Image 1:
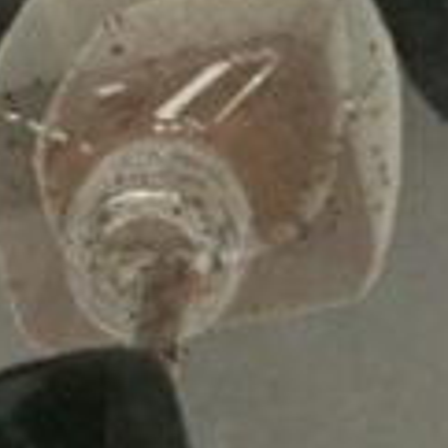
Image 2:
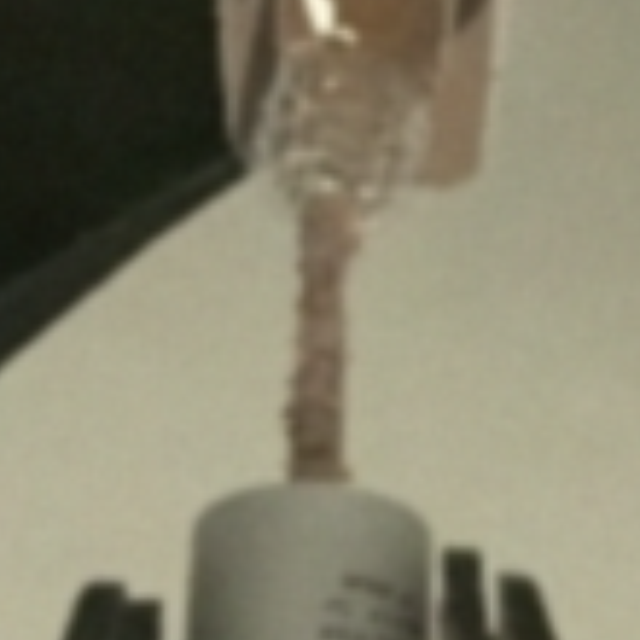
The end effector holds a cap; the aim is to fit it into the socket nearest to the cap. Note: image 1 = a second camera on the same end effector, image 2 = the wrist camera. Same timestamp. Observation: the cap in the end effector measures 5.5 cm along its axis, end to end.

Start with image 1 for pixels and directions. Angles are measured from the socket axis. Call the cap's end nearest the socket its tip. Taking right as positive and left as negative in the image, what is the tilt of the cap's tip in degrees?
-3°
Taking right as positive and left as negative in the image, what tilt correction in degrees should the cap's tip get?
3°
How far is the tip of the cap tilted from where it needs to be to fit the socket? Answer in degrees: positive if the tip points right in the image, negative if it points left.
-3°
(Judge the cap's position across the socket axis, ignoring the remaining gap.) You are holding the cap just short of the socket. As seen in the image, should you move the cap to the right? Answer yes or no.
No
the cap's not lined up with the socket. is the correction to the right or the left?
to the left
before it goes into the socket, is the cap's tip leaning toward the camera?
yes
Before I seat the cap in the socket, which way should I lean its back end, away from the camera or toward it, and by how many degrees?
Toward the camera, by 5 degrees.
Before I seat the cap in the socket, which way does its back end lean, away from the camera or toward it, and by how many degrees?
Away from the camera, by 5 degrees.
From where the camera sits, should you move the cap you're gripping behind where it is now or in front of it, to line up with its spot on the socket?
Behind
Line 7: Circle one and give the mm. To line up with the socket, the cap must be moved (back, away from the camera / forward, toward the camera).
Back, away from the camera, 1 mm
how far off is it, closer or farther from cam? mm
closer, 1 mm
